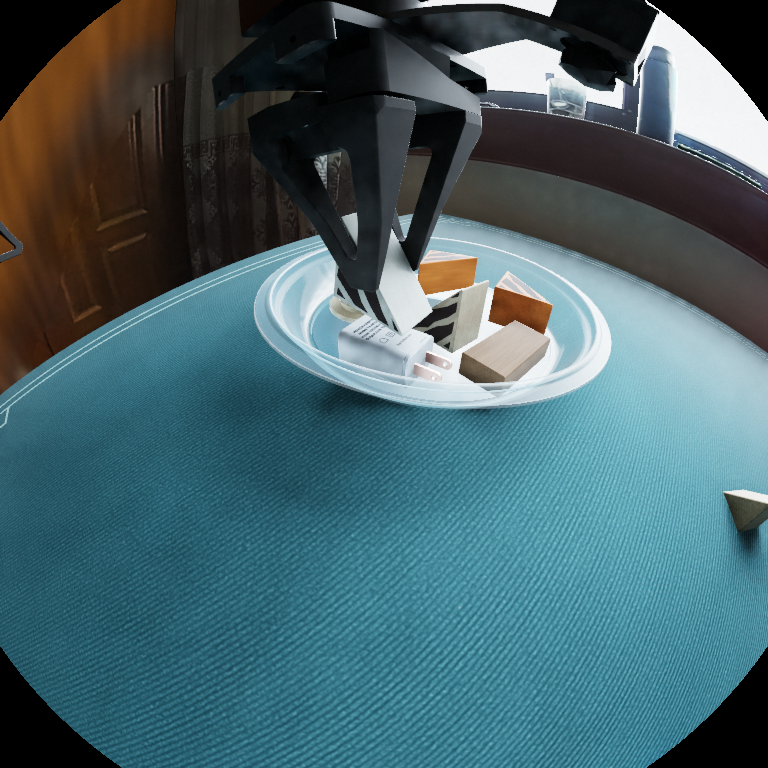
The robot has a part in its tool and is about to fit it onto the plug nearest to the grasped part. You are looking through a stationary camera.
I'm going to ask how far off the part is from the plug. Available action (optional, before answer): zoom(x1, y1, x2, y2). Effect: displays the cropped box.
zoom(280, 210, 530, 460)
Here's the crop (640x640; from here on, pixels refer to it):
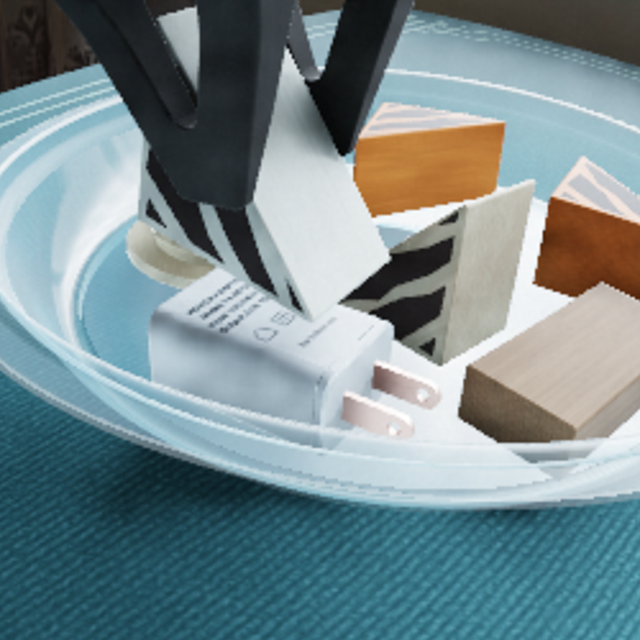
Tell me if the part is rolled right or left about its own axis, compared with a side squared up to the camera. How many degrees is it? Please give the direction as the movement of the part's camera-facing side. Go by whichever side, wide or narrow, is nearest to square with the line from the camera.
Left, 30°
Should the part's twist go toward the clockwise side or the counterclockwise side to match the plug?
counterclockwise
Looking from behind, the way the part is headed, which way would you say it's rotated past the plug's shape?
Clockwise.
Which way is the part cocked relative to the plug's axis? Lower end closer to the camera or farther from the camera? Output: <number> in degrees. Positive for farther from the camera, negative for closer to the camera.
10
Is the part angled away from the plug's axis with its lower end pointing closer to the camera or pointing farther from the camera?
Farther
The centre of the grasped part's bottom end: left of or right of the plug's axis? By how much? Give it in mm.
Left, 1.6 mm
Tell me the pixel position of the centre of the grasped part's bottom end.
x=263, y=239
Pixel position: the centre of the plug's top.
x=270, y=313
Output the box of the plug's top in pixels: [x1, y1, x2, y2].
[148, 261, 394, 380]
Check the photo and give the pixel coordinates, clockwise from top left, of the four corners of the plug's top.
x=148, y=310, x=222, y=261, x=394, y=318, x=331, y=380
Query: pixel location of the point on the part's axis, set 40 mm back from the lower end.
x=302, y=49
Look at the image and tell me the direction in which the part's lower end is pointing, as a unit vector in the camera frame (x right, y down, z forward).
[-0.16, 0.63, 0.76]
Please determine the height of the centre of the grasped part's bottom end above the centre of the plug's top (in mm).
17.2 mm
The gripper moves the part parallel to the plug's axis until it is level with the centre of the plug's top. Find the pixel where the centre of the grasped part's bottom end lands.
x=263, y=315
